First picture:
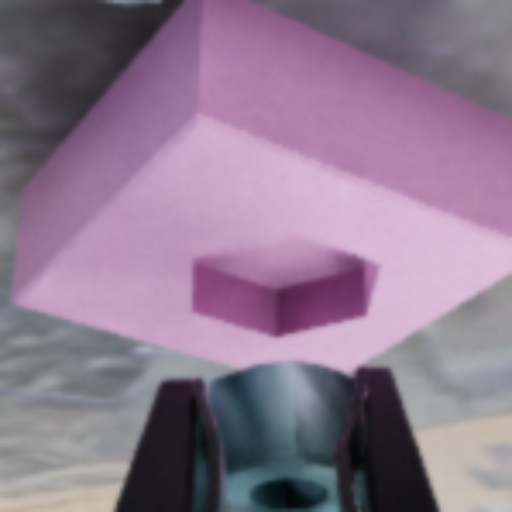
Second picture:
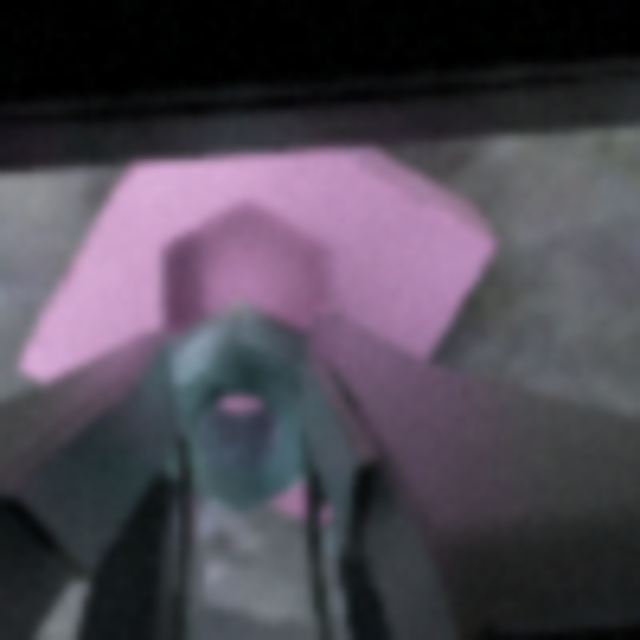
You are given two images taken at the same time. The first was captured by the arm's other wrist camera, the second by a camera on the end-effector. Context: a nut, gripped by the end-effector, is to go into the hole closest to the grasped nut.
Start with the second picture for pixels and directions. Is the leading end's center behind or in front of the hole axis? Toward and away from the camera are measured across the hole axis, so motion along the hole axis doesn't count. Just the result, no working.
behind
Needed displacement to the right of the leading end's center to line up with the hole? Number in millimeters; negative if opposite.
0.1
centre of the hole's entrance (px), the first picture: (283, 289)
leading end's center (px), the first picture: (287, 396)
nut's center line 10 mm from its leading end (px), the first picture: (288, 485)
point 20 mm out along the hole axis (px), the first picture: (283, 456)
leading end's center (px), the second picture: (241, 376)
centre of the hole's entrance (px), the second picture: (244, 294)
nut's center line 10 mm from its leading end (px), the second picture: (239, 428)
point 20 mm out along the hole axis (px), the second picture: (242, 371)
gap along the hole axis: 14.6 mm
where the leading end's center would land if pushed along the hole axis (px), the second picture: (242, 320)
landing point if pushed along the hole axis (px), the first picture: (287, 274)
